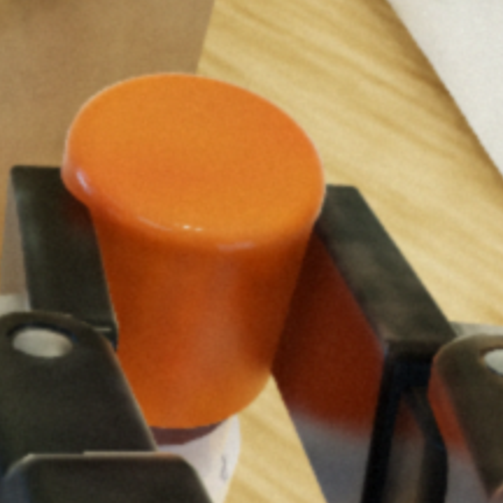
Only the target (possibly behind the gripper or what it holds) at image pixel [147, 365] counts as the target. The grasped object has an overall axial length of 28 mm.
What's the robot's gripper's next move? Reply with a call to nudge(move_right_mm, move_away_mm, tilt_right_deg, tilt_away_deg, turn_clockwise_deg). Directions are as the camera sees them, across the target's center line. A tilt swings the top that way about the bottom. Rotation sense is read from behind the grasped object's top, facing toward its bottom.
nudge(0.1, 0.1, 0, -5, 0)
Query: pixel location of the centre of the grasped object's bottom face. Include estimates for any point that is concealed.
(154, 334)
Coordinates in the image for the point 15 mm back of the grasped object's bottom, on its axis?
(177, 239)
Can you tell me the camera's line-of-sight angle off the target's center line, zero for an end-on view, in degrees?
37
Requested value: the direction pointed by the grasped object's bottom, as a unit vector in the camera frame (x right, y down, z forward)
[-0.06, 0.77, 0.64]
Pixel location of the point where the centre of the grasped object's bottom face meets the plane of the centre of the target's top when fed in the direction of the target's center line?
(146, 365)
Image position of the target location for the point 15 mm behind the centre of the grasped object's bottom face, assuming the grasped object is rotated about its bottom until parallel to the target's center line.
(175, 248)
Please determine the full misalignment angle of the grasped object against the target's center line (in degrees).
5
